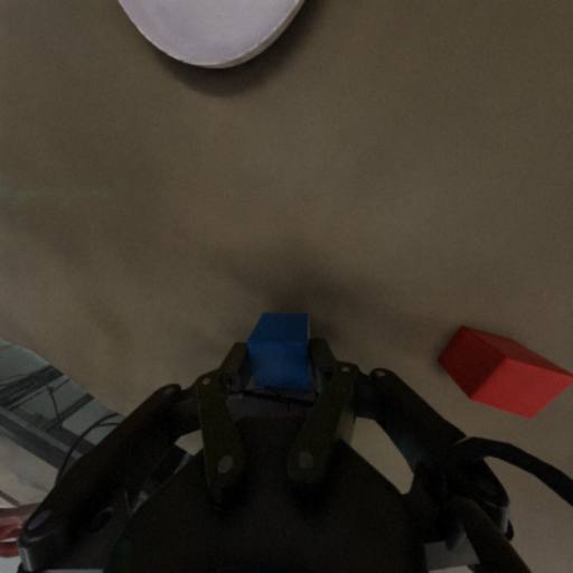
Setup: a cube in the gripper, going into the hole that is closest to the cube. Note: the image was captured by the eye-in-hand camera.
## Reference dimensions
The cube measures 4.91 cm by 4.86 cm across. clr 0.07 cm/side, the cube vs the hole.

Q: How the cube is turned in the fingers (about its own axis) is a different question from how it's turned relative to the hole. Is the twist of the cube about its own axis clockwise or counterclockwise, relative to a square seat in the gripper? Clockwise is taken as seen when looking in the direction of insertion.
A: Clockwise

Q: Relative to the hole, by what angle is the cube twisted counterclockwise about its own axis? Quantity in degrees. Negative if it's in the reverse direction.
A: 3

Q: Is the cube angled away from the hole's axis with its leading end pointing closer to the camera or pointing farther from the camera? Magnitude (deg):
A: Farther, 2°

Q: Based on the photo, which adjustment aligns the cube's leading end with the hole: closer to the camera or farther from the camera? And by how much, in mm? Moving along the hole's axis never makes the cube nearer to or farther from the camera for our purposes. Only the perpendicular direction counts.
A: Farther, 2.0 mm

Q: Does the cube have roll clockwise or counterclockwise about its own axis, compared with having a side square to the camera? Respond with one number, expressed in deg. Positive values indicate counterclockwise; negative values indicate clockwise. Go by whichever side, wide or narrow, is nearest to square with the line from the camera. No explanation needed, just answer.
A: -14

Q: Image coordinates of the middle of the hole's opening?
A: (285, 368)

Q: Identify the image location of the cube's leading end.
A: (285, 367)

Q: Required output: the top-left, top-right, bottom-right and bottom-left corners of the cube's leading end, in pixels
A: (267, 349), (310, 351), (308, 391), (254, 386)

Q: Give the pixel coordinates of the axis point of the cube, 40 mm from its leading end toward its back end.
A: (281, 333)

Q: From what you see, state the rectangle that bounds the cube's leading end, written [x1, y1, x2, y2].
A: [254, 349, 310, 391]

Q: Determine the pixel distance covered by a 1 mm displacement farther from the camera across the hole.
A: 0.7

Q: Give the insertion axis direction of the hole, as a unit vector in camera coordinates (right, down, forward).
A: [0.05, 0.95, 0.31]

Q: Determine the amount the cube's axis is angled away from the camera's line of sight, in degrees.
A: 45°

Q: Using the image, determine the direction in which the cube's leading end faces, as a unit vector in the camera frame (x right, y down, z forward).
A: [0.07, 0.94, 0.34]

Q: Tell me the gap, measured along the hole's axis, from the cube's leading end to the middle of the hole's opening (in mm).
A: 3.4 mm

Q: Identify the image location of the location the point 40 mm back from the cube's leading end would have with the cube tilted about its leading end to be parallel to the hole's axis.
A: (283, 333)

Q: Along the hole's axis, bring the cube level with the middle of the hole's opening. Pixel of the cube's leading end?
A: (285, 369)
